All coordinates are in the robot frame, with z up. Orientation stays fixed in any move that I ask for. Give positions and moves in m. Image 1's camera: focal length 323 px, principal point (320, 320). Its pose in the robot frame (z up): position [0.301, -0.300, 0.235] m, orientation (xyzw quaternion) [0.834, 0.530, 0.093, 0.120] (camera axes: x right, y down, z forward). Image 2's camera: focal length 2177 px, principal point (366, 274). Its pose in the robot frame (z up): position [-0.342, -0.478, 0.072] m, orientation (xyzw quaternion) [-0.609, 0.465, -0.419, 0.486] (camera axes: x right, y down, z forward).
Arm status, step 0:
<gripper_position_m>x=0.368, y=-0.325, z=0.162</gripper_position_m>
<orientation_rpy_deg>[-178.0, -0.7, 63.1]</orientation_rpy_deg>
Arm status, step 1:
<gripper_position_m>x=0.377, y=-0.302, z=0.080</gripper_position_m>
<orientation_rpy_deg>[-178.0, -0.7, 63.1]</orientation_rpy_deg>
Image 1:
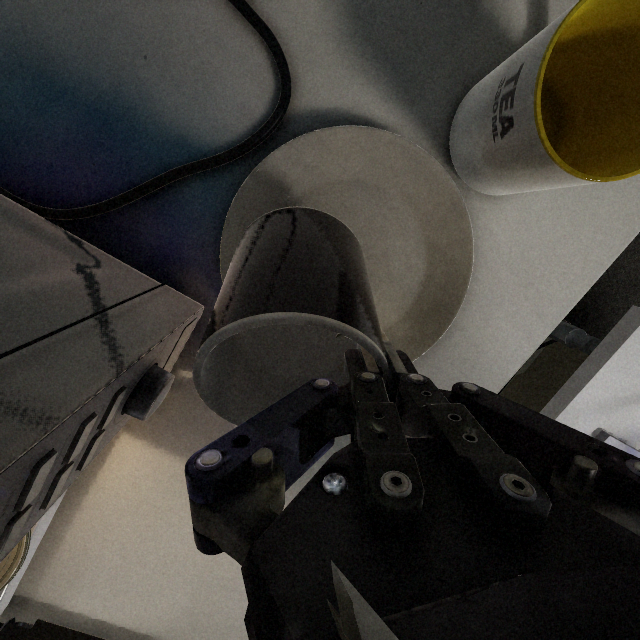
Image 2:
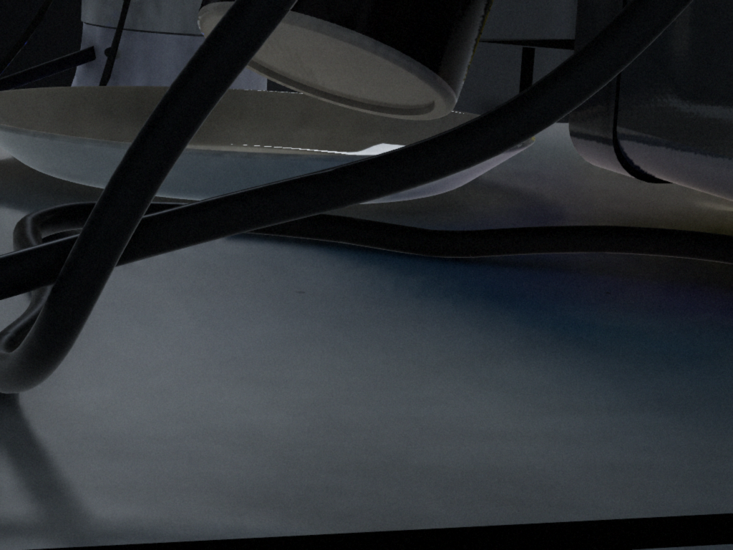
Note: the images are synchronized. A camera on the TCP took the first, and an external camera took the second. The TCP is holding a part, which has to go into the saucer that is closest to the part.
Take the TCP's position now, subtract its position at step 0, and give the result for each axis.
x=0.009, y=0.023, z=-0.082

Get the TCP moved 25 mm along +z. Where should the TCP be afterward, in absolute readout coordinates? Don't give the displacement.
x=0.377, y=-0.302, z=0.105
